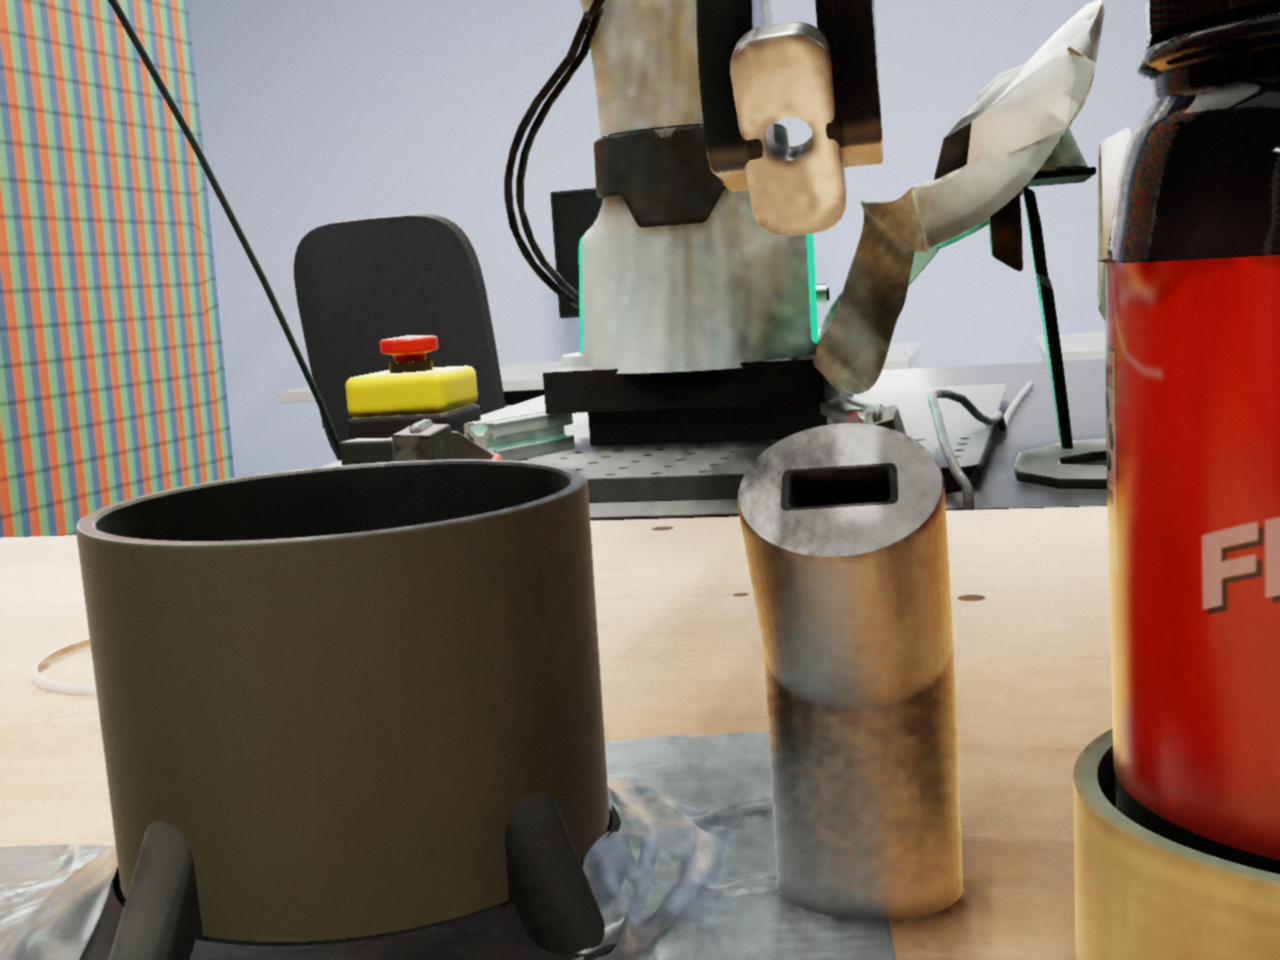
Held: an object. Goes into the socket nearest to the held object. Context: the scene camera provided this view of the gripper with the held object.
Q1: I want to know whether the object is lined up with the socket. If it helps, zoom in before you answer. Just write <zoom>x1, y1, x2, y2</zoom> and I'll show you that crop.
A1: <zoom>370, 0, 1160, 790</zoom>
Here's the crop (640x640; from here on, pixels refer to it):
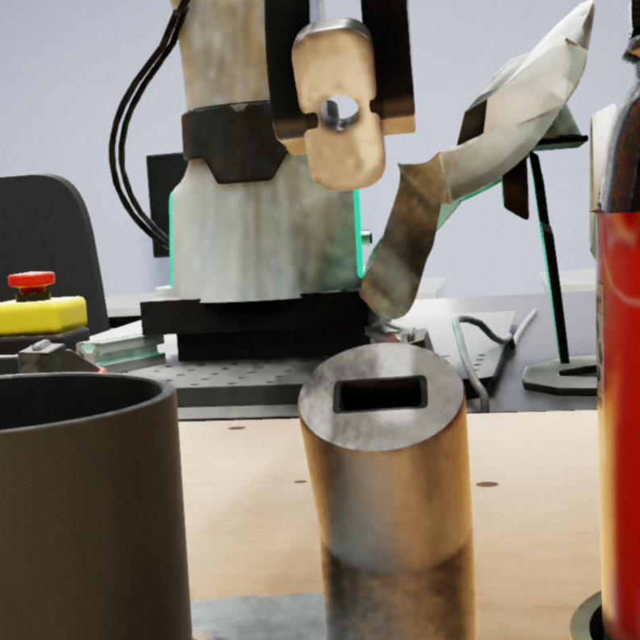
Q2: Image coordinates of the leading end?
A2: (351, 184)
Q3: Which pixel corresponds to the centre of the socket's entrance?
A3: (380, 394)
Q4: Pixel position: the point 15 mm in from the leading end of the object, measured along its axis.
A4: (338, 92)
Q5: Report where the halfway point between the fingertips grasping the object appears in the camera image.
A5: (347, 135)
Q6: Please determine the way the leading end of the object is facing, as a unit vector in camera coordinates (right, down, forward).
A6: [0.19, 0.82, 0.54]
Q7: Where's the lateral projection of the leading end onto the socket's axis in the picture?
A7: (356, 198)
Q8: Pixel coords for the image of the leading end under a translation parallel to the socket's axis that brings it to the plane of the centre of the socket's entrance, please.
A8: (374, 378)
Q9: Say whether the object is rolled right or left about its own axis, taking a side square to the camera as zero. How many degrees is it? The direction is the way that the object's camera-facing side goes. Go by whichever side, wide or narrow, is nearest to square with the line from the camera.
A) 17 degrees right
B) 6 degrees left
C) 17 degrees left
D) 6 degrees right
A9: B
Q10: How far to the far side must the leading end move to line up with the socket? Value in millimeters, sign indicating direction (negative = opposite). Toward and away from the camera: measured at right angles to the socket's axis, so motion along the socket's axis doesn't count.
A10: -4.4
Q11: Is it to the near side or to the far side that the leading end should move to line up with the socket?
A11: Near side
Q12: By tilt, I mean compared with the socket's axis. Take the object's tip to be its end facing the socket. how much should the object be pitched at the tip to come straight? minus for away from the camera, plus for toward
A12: -6°
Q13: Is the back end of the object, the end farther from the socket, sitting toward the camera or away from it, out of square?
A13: Away from it
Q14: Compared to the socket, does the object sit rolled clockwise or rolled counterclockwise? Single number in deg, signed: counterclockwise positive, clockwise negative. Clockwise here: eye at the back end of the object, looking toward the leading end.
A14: -1
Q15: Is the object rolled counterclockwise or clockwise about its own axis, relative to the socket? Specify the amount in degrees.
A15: 1 degree clockwise
